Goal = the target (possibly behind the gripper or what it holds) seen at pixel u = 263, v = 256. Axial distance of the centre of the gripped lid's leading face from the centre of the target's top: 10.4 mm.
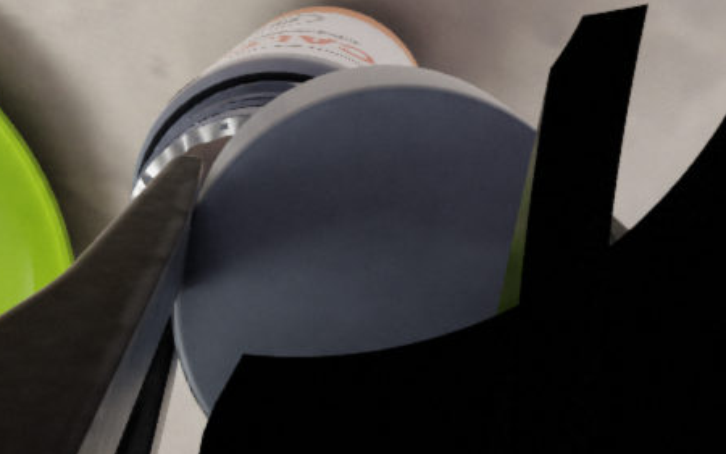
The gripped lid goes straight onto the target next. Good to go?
No. Tilt the gripped lid's back end 5.8° left and 4.6° farther from the camera, pivoting on its leading end. Shift the gripped lid 15.6 mm left and 8.3 mm farther from the camera. Then slide it straight on.
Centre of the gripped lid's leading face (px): [383, 256]
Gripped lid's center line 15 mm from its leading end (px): [396, 298]
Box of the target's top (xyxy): [118, 116, 408, 388]
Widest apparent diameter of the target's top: 291 px
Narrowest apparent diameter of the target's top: 268 px
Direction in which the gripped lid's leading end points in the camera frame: [-0.09, -0.17, 0.98]
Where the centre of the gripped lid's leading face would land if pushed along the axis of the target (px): [385, 228]
